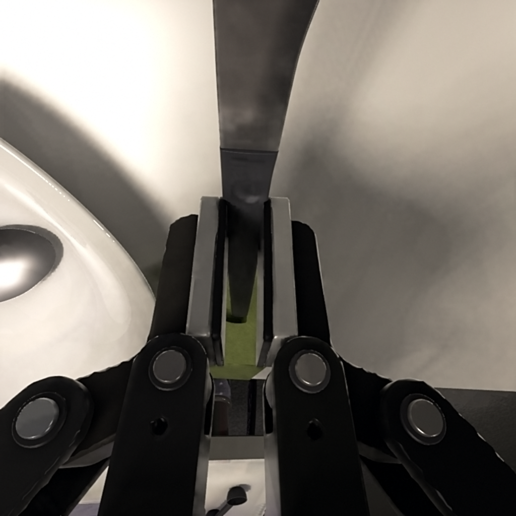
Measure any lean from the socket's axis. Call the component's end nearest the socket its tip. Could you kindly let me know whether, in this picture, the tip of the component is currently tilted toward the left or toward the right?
The tip is tilted toward the right.
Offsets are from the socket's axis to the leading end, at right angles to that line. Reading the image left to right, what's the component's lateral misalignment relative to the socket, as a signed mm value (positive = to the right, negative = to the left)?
+1.5 mm
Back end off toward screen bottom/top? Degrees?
Toward screen bottom, 6°
